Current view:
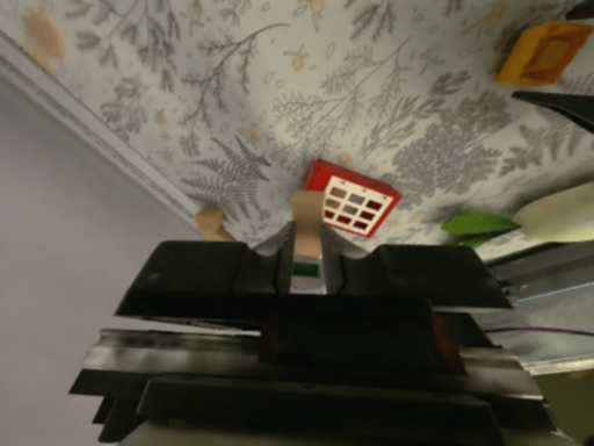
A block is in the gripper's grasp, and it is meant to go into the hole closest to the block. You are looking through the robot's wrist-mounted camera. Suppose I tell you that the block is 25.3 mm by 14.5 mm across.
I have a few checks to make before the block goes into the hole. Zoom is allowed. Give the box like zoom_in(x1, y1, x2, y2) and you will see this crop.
zoom_in(230, 160, 380, 310)
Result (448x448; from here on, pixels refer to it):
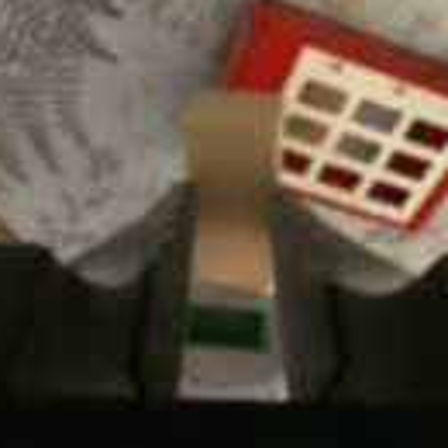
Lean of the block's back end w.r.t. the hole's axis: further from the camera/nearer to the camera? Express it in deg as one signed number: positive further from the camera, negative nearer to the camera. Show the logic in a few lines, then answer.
If it were straight, the block would be seen about 48° from end-on
It's seen about 33° from end-on
Its back end leans 48 - 33 = 15° nearer to the camera, so its leading end points further from the camera
=> -15
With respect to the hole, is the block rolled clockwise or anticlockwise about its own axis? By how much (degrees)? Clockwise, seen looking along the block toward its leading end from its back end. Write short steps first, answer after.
Across its leading end, its midline runs from (203, 264) to (272, 274)
Matched to the hole, that would run from (203, 269) to (272, 269)
So it's rolled about 10° clockwise
=> 10 deg clockwise
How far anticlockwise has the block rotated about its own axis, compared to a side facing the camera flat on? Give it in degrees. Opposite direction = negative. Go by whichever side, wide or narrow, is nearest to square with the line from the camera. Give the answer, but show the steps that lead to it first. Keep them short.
Across its leading end, its midline runs from (203, 264) to (272, 274)
Square to the camera, that would run from (203, 270) to (272, 269)
So it's rolled about 11° clockwise
=> -11
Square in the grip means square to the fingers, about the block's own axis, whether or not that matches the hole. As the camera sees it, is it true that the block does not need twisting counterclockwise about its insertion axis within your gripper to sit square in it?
No
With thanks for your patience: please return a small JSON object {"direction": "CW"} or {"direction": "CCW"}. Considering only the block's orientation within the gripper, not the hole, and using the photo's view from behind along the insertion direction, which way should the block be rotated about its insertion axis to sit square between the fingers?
{"direction": "CCW"}
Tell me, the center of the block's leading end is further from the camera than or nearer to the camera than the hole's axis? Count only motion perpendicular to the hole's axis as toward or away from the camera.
nearer
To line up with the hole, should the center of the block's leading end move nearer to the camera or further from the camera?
further
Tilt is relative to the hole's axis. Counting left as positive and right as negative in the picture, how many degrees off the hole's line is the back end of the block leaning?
7°
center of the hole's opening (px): (226, 327)
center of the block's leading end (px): (237, 269)
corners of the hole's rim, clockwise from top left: (191, 306), (260, 313), (263, 350), (188, 343)
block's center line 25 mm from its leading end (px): (236, 227)
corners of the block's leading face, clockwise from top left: (208, 248), (274, 258), (269, 292), (199, 281)
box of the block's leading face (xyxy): [199, 248, 274, 292]
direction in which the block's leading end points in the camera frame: [0.07, 0.67, 0.74]
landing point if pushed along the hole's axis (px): (225, 336)
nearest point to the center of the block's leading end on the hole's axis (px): (238, 260)
